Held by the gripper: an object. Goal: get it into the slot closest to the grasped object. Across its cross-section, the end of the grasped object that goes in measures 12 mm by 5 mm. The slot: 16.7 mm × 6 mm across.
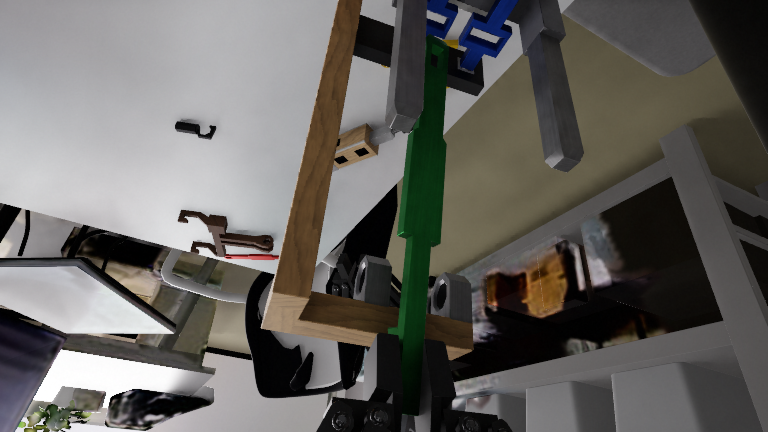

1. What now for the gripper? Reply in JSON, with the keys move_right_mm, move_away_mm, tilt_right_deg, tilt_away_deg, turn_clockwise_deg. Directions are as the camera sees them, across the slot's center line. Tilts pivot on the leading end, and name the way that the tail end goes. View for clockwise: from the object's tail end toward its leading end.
{"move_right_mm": -2.8, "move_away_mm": 1.9, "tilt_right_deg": 3, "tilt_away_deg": -6, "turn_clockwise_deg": -10}

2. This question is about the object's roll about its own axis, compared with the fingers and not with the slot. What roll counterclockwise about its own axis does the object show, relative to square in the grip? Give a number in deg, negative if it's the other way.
-9

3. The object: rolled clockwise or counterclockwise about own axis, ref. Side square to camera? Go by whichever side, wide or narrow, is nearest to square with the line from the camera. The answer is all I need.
Clockwise
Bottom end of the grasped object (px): (436, 38)
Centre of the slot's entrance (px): (430, 19)
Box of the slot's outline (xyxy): [411, 6, 450, 31]
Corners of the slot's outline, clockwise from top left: (416, 6), (450, 19), (444, 31), (411, 19)
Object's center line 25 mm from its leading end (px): (432, 79)
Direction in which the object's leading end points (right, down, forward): [0.11, -0.90, 0.43]
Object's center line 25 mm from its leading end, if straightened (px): (435, 74)
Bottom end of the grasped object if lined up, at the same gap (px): (430, 42)
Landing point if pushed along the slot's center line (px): (436, 15)
